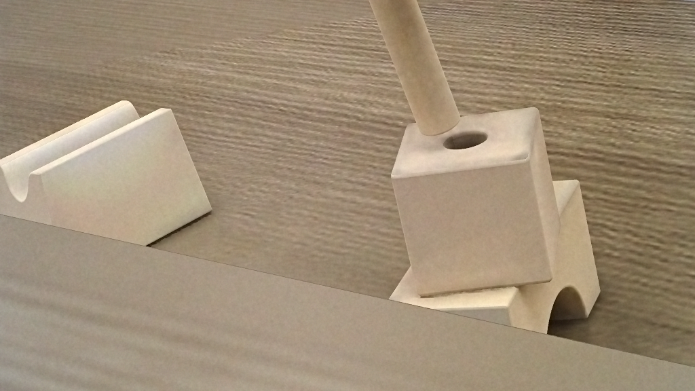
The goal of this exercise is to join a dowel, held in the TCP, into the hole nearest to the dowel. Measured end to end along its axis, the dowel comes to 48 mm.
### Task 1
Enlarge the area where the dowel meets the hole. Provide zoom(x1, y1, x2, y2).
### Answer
zoom(340, 0, 570, 230)
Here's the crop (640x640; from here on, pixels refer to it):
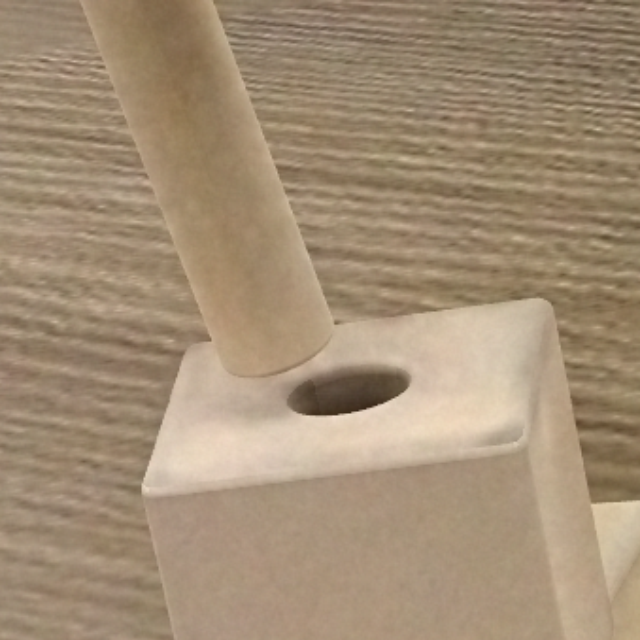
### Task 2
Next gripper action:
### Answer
Tilt the dowel's tail end 8° right and 6° away from the camera, pivoting on its leading end. Move the dowel 4.6 mm right. Then guide it straight in.
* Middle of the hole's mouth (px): (348, 387)
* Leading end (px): (279, 348)
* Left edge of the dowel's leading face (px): (222, 367)
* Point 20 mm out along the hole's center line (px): (297, 149)
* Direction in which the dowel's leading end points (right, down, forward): [0.34, 0.82, 0.47]
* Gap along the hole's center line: 4.6 mm
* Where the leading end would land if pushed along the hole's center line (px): (291, 401)
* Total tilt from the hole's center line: 10°
